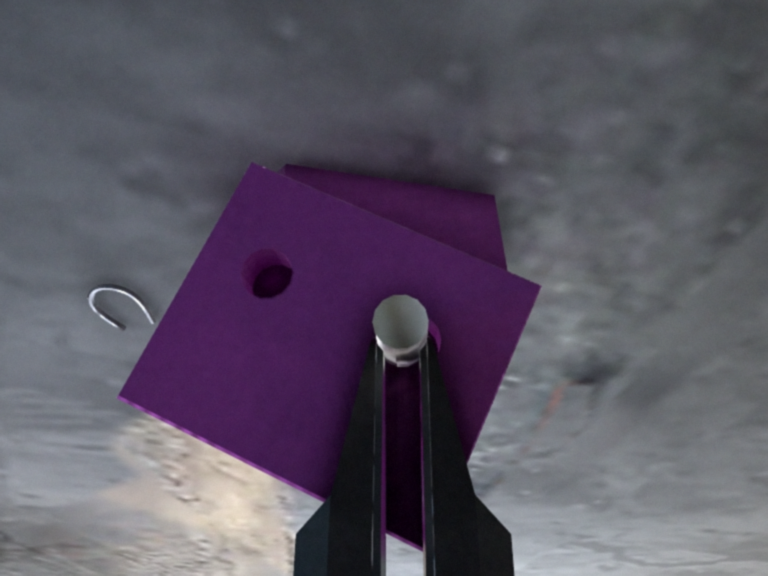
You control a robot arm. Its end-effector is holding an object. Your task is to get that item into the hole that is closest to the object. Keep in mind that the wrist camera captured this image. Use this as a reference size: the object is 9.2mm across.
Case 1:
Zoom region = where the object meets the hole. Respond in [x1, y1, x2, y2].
[350, 280, 470, 400]
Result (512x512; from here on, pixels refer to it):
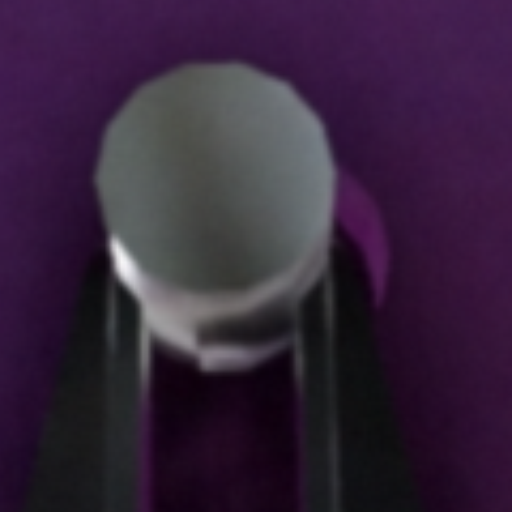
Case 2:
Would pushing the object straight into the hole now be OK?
No. Shift the object 2.3 mm right and 0.9 mm up in the image. Then slide it straight in.
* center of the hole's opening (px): (273,255)
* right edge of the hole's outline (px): (389,255)
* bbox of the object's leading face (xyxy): [119, 169, 326, 369]
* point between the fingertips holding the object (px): (220,224)
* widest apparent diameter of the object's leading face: 207 px
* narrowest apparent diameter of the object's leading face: 200 px
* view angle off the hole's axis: 11°
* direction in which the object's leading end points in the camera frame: [0.04, 0.28, 0.96]
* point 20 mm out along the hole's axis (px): (284,152)
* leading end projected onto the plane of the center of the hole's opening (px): (222,275)
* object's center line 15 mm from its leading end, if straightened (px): (223,195)
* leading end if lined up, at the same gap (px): (274,248)
